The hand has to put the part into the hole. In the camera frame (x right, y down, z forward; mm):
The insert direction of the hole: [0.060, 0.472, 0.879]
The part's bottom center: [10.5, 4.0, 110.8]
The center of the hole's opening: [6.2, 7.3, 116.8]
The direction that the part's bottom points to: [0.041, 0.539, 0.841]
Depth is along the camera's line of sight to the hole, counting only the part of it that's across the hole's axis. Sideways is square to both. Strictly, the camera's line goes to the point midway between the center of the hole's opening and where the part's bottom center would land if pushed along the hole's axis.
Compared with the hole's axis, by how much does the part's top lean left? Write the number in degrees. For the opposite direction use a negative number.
-1

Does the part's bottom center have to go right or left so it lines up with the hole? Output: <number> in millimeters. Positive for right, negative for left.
-4.7

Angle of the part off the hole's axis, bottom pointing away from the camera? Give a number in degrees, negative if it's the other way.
-4
